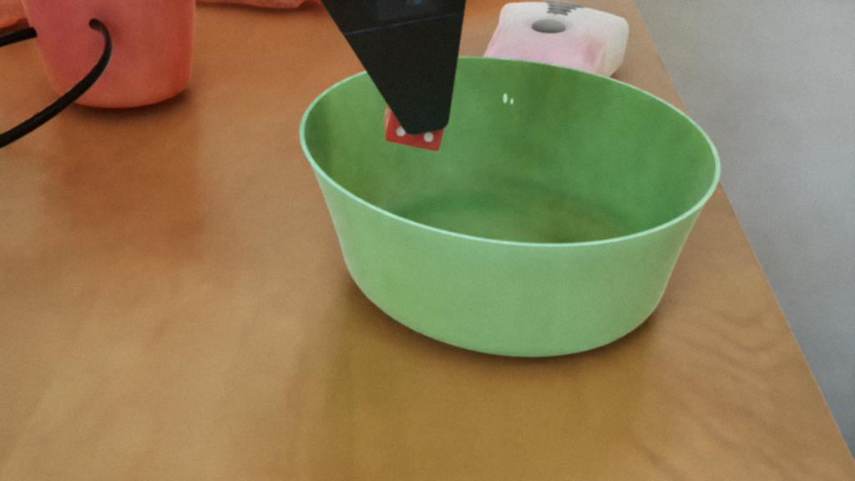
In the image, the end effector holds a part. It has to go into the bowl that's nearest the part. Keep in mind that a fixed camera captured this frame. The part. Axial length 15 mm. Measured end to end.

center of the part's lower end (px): x=410, y=136
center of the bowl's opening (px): x=508, y=134
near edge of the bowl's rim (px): x=509, y=241
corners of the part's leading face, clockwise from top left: x=382, y=120, x=434, y=130, x=438, y=152, x=384, y=141
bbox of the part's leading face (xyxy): [382, 120, 438, 152]
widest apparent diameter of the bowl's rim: 413 px
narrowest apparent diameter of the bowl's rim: 179 px
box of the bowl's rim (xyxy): [303, 59, 714, 242]
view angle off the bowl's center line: 65°
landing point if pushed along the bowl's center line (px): x=408, y=161
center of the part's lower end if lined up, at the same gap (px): x=511, y=110
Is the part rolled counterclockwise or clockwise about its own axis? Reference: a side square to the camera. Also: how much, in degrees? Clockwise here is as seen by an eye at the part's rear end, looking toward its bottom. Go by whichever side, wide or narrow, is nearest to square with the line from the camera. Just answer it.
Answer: 9° counterclockwise
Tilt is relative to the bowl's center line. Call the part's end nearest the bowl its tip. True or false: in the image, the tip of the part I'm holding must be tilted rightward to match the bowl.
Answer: True
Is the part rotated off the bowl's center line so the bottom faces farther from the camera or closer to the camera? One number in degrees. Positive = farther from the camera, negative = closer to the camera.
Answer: -5
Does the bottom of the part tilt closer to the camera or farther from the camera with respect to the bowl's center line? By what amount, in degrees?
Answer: 5° closer
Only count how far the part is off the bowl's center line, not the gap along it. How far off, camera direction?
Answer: 22.3 mm too close to the camera.
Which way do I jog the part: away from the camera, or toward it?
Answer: away
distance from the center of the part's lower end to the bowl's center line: 35.0 mm
